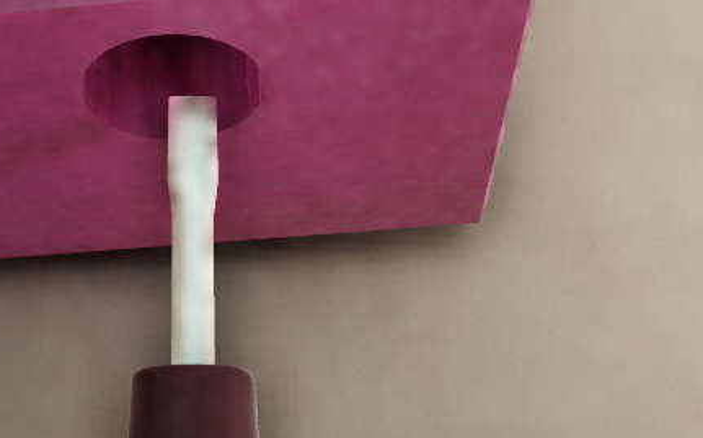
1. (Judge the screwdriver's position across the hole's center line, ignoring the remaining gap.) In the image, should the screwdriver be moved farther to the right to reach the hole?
No
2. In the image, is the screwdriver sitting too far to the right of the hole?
Yes
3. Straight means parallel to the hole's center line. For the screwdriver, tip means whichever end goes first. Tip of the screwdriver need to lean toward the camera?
No
